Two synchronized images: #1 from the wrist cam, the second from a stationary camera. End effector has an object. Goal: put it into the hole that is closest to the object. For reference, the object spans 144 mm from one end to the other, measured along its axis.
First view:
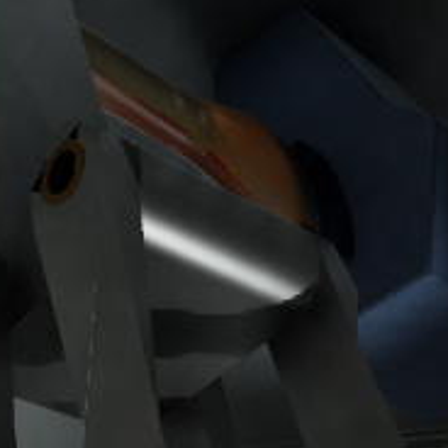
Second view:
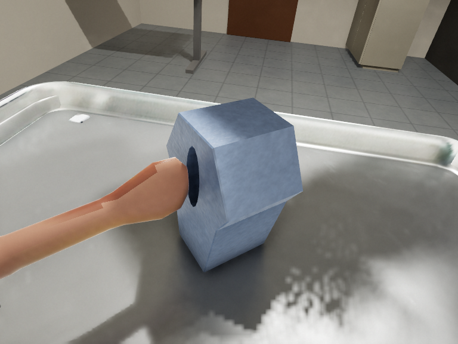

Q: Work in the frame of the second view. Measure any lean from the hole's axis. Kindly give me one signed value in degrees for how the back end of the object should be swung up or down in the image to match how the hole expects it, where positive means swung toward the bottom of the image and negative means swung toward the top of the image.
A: -4°
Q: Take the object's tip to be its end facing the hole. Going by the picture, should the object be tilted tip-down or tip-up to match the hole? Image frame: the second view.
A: tip-down
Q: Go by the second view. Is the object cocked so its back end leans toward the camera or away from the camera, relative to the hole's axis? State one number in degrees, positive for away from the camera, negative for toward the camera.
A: -1
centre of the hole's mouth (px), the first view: (317, 202)
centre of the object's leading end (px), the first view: (307, 197)
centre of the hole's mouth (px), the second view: (192, 178)
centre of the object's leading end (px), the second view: (187, 180)
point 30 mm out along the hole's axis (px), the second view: (128, 199)
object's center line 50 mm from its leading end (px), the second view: (71, 228)
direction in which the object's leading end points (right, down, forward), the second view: [0.80, -0.34, 0.49]
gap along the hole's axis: 3 mm
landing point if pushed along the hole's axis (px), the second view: (193, 178)
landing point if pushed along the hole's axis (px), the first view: (316, 203)
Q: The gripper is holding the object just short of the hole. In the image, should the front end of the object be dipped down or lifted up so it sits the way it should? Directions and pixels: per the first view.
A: down
